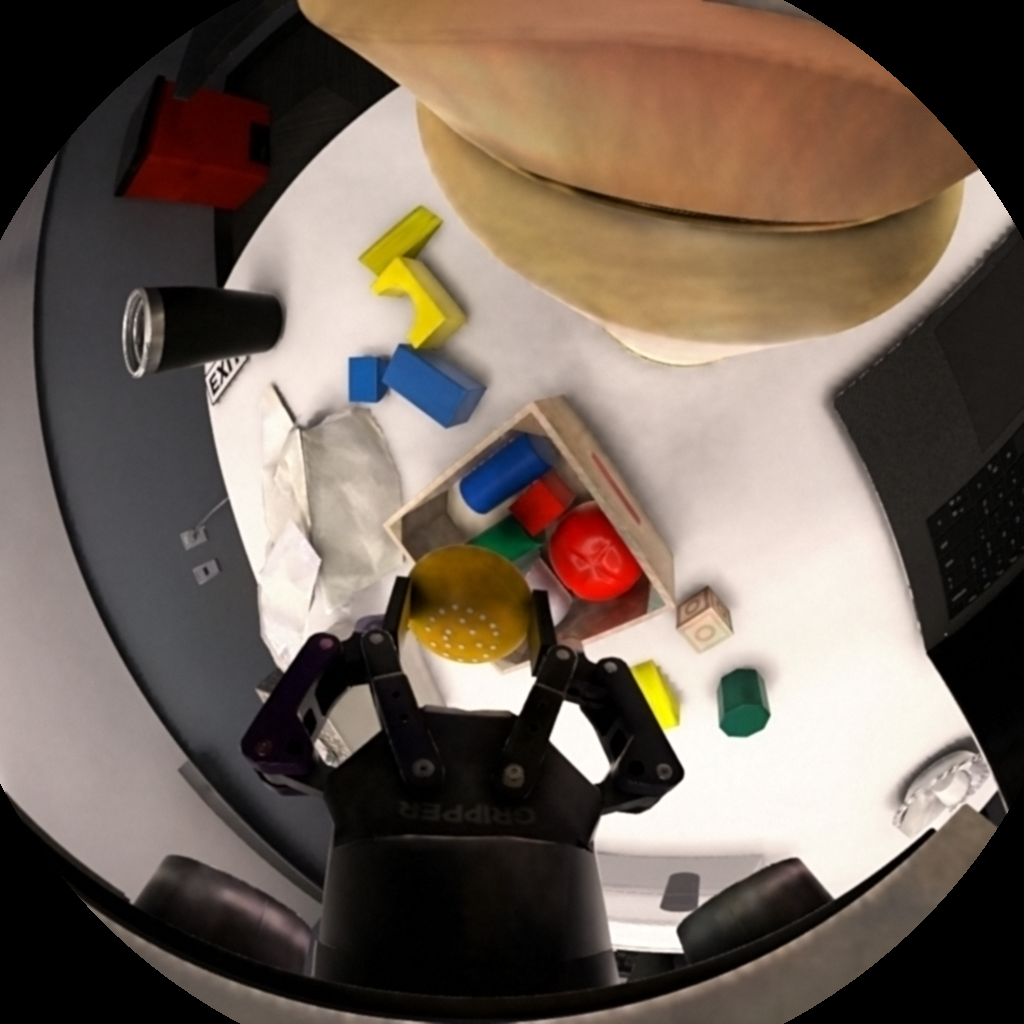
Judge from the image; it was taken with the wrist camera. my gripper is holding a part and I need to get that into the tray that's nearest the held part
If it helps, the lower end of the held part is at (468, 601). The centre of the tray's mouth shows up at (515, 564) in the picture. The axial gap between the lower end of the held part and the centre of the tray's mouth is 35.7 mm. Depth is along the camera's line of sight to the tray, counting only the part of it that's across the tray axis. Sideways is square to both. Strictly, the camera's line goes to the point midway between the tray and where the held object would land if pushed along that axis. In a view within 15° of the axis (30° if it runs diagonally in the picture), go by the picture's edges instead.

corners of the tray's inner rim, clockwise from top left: (389, 526), (533, 409), (665, 604), (501, 671)
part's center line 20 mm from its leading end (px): (460, 624)
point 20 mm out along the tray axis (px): (501, 581)
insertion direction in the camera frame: [0.35, -0.34, 0.87]
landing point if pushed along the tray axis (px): (495, 569)
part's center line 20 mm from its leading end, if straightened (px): (450, 623)

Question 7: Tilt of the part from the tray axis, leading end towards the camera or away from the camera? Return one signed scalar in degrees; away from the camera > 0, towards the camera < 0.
+9

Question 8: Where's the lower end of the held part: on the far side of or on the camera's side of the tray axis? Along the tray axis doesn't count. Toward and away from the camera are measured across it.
far side

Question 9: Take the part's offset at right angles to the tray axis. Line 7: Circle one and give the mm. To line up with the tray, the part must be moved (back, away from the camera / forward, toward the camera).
Forward, toward the camera, 11.1 mm

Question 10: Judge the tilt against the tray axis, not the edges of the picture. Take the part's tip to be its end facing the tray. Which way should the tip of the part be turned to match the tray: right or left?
Right
